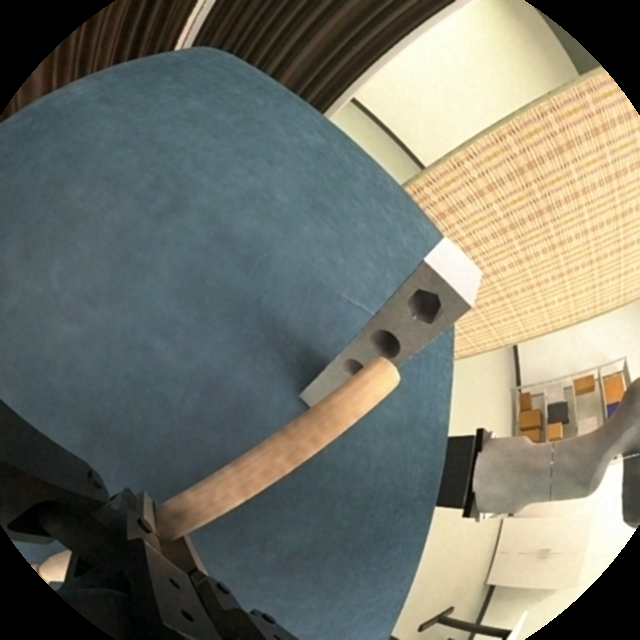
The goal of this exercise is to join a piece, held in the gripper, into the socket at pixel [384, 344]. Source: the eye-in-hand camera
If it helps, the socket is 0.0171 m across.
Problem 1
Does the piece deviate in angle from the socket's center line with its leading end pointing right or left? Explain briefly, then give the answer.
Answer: Leading end at (389, 369)
50 mm back along its center line: (290, 446)
If it were straight, that would be at (315, 463)
The difference has a component of 29.8 px left
At about 2.95 px/mm, that's 29.8 / 2.95 = 10.1 mm
Its rear end leans asin(10.1 / 50) = 12° that way, so its leading end points right
Final answer: Right
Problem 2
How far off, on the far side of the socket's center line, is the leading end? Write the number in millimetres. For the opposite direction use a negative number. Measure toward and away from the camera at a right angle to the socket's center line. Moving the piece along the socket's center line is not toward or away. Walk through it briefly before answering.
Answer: Leading end at (389, 369), socket at (384, 344)
Gap along the axis ≈ 21.0 mm
Pushed straight in, it lands at (407, 342)
Its miss has a component of 15.3 px closer to the camera
Scale that way ≈ 1.55 px/mm
Offset = 15.3 / 1.55 = 9.9 mm
Final answer: -9.9
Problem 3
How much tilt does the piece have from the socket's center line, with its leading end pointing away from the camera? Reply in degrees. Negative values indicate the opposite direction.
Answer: -18
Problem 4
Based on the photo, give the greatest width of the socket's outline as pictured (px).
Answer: 34 px
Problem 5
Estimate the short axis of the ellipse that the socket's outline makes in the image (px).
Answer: 25 px
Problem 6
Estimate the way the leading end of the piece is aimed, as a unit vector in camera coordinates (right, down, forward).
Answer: [0.78, -0.52, 0.34]
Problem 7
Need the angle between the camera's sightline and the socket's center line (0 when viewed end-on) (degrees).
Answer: 43°
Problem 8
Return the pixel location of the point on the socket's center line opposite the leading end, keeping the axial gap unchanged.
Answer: (364, 369)
